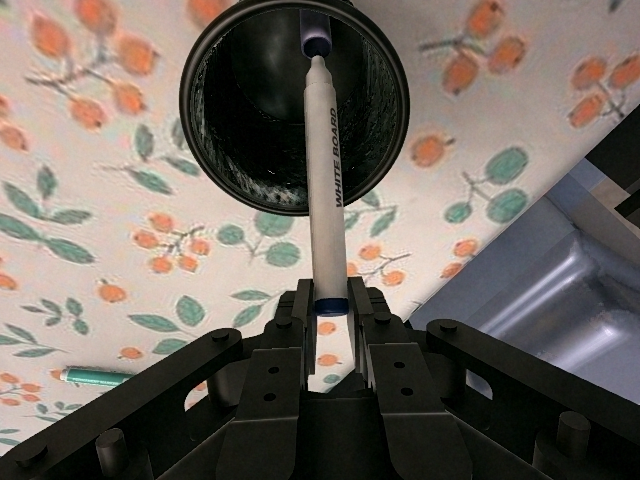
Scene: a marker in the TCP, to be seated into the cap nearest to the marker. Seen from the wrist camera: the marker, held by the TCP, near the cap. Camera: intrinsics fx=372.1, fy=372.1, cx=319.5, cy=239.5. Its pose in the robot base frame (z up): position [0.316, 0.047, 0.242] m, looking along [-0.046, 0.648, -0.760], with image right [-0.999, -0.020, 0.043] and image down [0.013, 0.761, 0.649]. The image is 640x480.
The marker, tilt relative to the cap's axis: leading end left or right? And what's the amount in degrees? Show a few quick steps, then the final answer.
Leading end at [317, 51]
50 mm back along its center line: [322, 135]
If it were straight, that would be at [323, 136]
The difference has a component of 1.4 px left
At about 2.15 px/mm, that's 1.4 / 2.15 = 0.7 mm
Its rear end leans asin(0.7 / 50) = 1° that way, so its leading end points right
=> 1° right
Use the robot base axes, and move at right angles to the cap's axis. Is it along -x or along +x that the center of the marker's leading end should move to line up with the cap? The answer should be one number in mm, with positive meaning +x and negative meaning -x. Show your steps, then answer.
Move right ≈ -0.1 mm, along [-1.00, -0.09, 0.02]
Move to the far side ≈ 1.8 mm, along [-0.09, 0.84, -0.53]
x: -0.1 × -1.0 + 1.8 × -0.09 = -0.1 mm
=> -0.1
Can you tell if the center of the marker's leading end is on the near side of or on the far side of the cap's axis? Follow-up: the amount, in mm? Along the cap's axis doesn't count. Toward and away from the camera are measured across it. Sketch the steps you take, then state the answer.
Leading end at [317, 51], cap at [316, 48]
Gap along the axis ≈ 3.5 mm
Pushed straight in, it lands at [316, 45]
Its miss has a component of 2.9 px to the near side
Scale that way ≈ 1.55 px/mm
Offset = 2.9 / 1.55 = 1.9 mm
=> 1.9 mm to the near side
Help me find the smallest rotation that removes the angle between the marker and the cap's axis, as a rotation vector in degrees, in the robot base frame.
[-1, -1, 0]
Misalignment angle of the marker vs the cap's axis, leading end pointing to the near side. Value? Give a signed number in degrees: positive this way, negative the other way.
-1
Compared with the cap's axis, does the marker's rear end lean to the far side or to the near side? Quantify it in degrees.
1° to the near side
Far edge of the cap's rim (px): [317, 58]
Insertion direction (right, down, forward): [-0.06, -0.95, 0.30]
